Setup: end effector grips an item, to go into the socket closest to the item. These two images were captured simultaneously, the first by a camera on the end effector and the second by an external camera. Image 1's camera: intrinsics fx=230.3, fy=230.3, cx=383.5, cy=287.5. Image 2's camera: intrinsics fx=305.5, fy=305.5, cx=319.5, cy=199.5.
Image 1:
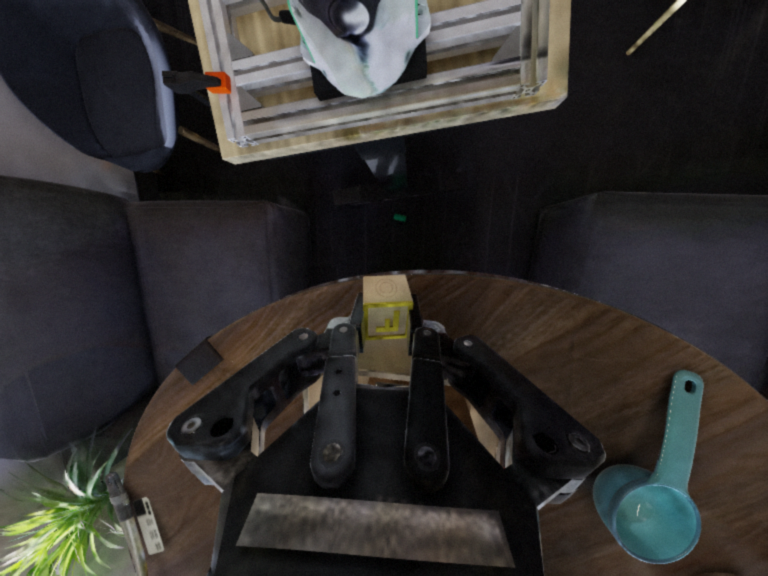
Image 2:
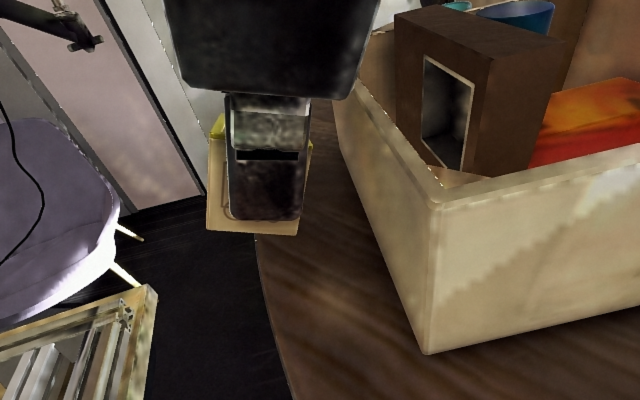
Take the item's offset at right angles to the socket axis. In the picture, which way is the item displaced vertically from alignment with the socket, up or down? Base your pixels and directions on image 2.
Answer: Down
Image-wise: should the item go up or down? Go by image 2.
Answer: Up
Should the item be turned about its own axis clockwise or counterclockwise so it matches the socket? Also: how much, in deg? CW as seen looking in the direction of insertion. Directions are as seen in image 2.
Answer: Clockwise, 12°
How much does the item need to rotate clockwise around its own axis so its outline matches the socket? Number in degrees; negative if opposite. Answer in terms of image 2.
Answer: 12
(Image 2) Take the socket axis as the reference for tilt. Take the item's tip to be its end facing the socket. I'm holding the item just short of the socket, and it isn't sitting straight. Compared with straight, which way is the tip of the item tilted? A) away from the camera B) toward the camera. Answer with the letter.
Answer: A
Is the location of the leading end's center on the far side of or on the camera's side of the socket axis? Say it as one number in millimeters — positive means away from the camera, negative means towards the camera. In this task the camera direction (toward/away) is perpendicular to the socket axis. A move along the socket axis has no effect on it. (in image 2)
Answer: -6.5
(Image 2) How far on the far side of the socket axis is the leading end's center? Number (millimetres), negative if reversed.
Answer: -6.5
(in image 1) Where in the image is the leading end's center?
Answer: (384, 322)
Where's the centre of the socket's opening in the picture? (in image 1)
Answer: (395, 399)
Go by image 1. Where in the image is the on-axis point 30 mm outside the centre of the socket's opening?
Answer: (397, 360)
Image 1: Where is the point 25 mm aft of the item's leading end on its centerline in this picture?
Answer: (385, 293)
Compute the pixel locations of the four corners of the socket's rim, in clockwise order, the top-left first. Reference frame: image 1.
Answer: (376, 382), (417, 387), (418, 420), (368, 413)
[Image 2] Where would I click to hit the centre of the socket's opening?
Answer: (441, 118)
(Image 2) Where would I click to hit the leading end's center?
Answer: (299, 177)
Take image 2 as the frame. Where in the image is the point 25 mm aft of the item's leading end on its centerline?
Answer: (224, 168)
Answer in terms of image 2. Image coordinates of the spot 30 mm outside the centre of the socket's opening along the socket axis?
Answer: (362, 137)
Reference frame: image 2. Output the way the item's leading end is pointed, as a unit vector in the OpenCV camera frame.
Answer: [0.97, 0.09, 0.24]
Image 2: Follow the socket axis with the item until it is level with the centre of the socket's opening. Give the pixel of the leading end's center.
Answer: (453, 139)
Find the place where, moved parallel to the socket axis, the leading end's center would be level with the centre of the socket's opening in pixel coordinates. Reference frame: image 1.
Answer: (382, 394)
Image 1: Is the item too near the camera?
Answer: No
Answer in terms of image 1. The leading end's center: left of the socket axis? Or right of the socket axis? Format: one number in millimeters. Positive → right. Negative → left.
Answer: -9.6
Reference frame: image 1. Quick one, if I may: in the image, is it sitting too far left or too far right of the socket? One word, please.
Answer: left
